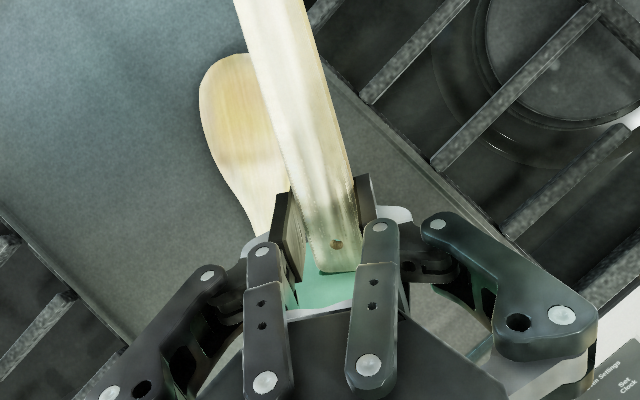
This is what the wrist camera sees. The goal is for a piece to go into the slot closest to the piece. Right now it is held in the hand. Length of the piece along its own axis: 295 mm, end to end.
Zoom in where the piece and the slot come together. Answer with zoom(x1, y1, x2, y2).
zoom(200, 50, 460, 310)
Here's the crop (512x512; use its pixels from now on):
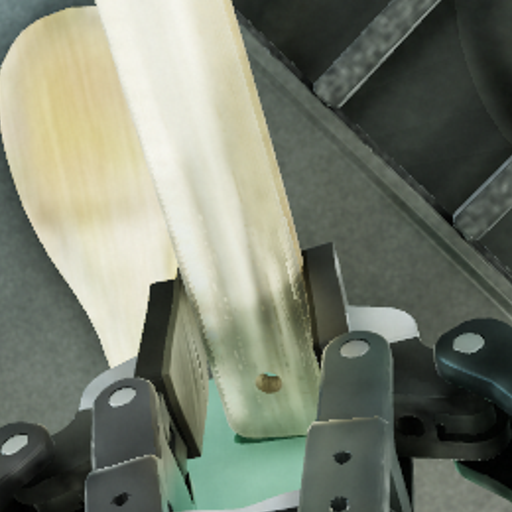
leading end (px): (285, 428)
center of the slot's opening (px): (287, 430)
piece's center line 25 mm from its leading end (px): (262, 354)
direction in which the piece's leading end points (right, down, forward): [0.24, 0.76, 0.61]
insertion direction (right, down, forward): [0.29, 0.87, 0.40]
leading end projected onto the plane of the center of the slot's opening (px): (287, 433)
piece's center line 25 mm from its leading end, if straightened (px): (256, 341)
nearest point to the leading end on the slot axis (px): (285, 424)
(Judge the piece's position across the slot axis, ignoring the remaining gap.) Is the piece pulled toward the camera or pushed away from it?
pulled
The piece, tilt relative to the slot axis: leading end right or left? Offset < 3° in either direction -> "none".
none
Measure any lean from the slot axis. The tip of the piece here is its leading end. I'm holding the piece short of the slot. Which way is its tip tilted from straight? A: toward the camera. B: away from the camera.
B
